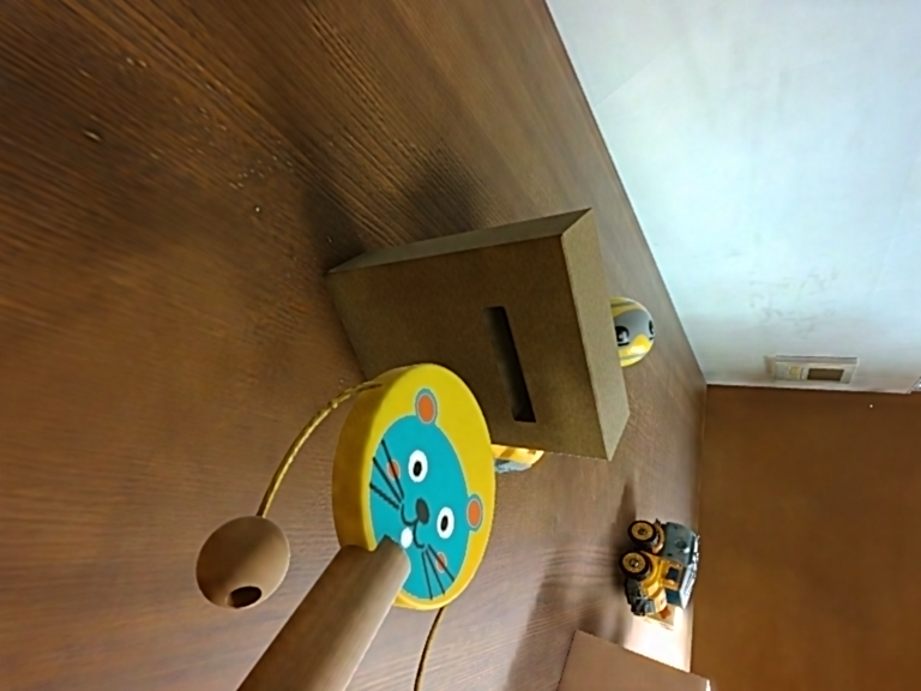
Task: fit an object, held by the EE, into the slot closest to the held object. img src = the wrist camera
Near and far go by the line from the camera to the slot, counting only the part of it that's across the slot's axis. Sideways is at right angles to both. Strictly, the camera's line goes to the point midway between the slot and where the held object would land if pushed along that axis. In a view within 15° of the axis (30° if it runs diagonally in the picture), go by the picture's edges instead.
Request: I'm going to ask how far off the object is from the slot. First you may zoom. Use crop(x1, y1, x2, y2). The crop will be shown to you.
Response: crop(170, 131, 730, 691)
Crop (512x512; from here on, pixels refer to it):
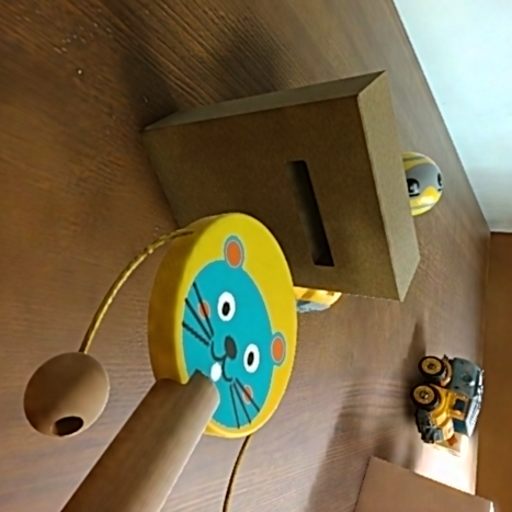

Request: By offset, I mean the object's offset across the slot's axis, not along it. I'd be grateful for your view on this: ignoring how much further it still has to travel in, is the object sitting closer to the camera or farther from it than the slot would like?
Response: closer

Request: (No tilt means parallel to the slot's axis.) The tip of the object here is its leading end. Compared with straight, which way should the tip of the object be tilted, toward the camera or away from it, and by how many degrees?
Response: Toward the camera, 7°

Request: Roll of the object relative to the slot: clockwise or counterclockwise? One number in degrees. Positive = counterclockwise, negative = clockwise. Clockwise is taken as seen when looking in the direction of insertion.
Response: 5

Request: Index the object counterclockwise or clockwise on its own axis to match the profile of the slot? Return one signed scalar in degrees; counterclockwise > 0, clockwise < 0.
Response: -5
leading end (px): [273, 257]
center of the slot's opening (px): [310, 216]
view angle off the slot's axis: 42°
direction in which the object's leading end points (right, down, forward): [0.38, -0.46, 0.80]
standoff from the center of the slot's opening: 27.9 mm
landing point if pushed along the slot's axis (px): [313, 210]
